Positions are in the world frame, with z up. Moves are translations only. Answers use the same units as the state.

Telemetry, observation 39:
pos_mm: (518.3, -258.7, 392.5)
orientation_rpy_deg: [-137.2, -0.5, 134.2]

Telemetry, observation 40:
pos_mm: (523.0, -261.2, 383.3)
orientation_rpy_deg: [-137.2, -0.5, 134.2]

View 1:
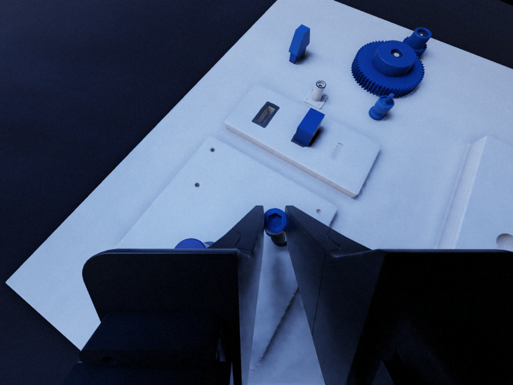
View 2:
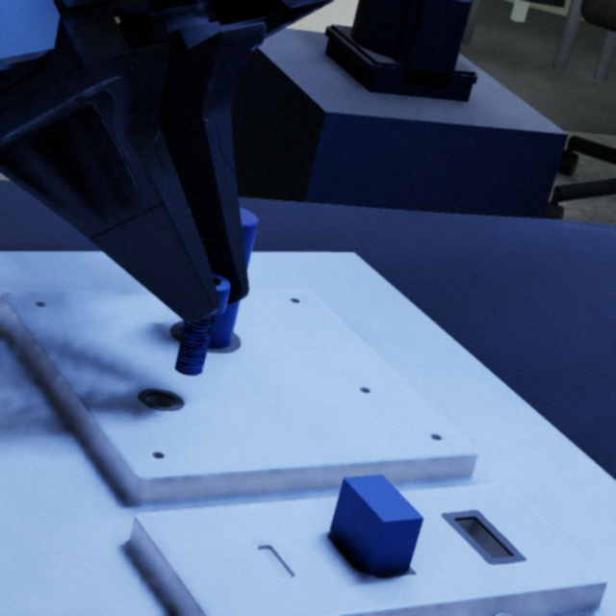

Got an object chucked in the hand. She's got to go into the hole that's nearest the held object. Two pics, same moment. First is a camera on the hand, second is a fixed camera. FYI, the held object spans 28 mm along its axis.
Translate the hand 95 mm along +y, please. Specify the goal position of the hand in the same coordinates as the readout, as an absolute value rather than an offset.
(523.0, -166.2, 383.3)

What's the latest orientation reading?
[-137.2, -0.5, 134.2]
